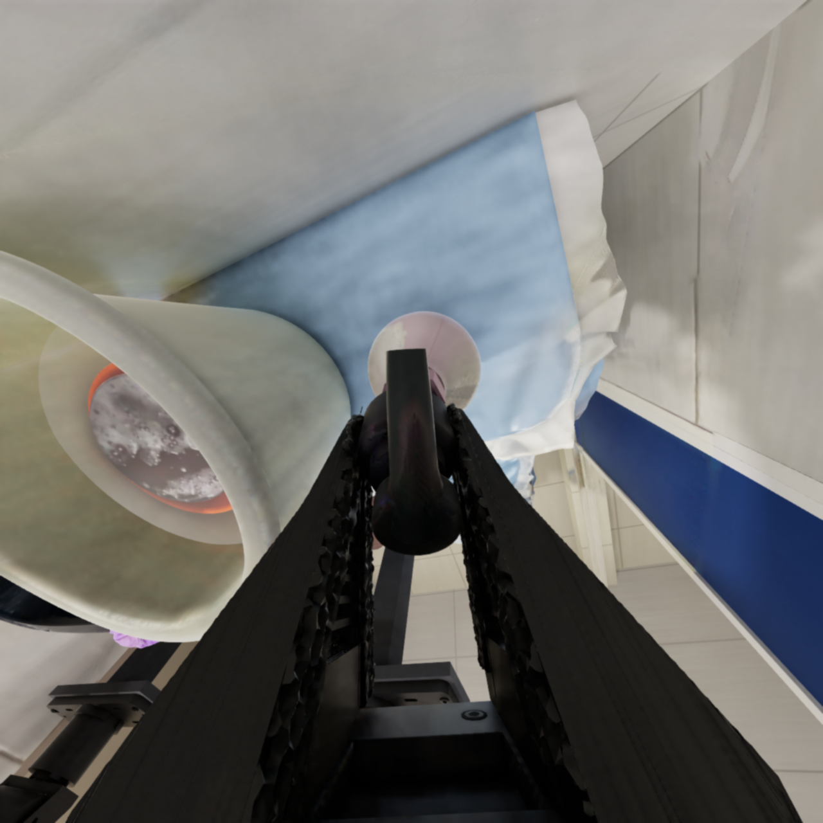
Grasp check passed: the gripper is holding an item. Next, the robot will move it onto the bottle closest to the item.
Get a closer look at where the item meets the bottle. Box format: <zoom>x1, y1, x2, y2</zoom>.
<zoom>300, 300, 560, 560</zoom>
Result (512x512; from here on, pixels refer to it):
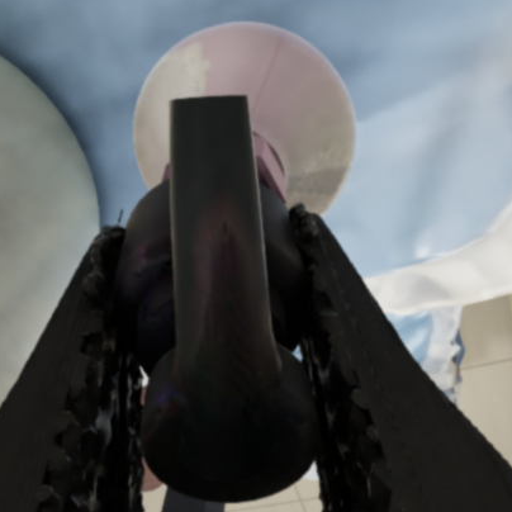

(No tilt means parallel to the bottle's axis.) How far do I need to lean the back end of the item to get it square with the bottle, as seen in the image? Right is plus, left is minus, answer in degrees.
-9°

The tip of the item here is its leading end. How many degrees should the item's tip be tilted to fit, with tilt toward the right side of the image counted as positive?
9°

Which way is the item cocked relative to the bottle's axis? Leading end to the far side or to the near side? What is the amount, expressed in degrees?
near side, 5 degrees

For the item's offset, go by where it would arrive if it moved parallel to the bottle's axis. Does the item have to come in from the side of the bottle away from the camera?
Yes

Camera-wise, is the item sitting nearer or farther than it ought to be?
farther
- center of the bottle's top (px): (218, 206)
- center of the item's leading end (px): (211, 249)
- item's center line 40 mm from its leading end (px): (215, 450)
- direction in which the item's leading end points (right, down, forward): [-0.02, -0.50, 0.86]
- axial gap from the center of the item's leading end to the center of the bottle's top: 11.1 mm
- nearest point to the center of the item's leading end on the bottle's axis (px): (211, 230)
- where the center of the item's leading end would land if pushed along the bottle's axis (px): (218, 224)
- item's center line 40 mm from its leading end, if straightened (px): (164, 415)
